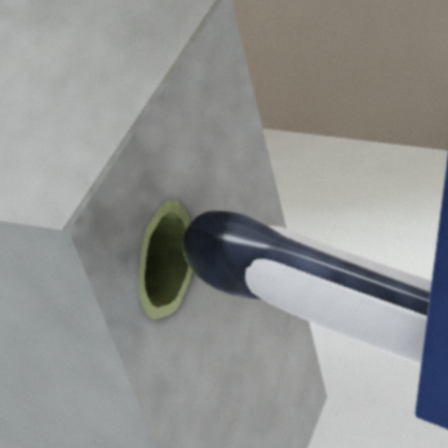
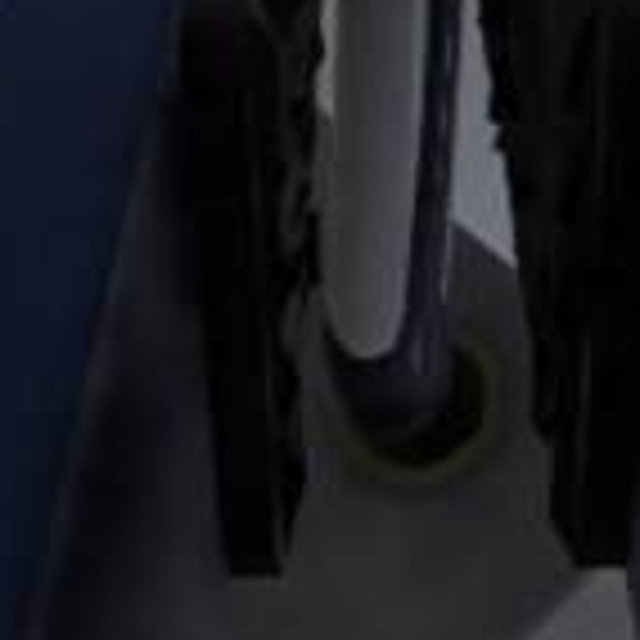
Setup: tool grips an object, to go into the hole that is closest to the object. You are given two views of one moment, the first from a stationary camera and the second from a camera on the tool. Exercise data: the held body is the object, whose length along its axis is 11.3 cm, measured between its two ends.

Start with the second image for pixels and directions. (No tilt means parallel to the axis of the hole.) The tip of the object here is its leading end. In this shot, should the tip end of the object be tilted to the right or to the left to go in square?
It should be tilted to the right.
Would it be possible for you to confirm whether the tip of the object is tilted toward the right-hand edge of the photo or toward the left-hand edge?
It is tilted toward the left-hand edge.
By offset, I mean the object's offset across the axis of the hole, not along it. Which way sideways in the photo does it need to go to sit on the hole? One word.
right
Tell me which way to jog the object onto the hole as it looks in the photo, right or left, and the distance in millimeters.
Right, 2 millimeters
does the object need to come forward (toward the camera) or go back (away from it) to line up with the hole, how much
back, 2 mm
